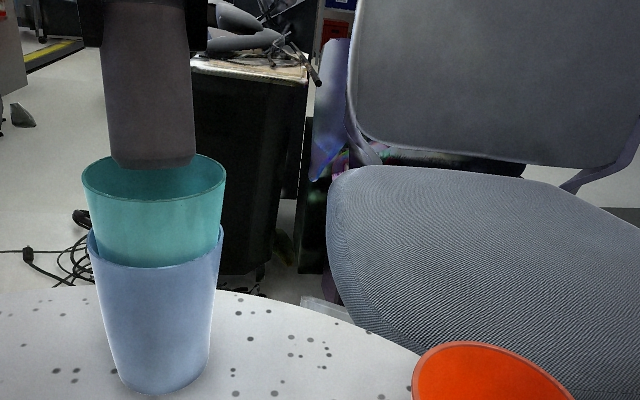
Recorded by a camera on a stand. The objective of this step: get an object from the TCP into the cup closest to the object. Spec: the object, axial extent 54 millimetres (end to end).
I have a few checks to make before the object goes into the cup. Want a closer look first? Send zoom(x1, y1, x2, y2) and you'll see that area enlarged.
zoom(10, 0, 350, 340)
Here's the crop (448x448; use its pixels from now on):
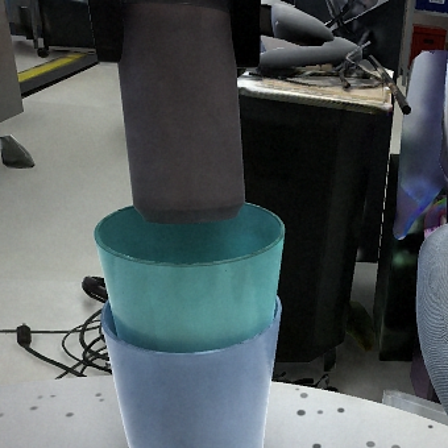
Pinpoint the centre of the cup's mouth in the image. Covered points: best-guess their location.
(194,227)
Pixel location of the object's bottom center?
(192,217)
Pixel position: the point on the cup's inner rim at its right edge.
(279,225)
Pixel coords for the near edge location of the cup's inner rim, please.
(196,265)
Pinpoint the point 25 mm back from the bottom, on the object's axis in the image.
(183,120)
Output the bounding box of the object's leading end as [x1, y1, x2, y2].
[141, 210, 240, 224]
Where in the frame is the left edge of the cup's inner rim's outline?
(99,229)
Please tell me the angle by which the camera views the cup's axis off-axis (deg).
67
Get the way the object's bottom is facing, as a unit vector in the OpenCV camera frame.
[0.00, 0.97, 0.23]
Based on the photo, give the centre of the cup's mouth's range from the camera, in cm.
16.8 cm
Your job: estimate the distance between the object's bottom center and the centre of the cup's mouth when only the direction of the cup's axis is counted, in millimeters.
3.2
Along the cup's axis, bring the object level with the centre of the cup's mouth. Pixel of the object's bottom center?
(192,228)
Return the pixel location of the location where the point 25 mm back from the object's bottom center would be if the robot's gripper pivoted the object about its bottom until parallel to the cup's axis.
(187,123)
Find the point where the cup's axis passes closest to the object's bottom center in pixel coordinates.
(193,216)
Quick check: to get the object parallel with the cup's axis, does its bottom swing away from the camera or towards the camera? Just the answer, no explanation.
away
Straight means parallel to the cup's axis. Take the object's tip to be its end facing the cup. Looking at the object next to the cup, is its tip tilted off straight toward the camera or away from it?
Its tip is tilted off toward the camera.
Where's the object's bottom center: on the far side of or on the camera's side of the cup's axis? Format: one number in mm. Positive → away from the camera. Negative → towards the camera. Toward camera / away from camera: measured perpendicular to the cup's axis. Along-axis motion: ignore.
-0.4
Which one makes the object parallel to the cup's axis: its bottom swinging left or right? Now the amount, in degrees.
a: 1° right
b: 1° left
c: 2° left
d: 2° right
c
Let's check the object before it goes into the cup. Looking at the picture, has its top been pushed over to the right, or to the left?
Left
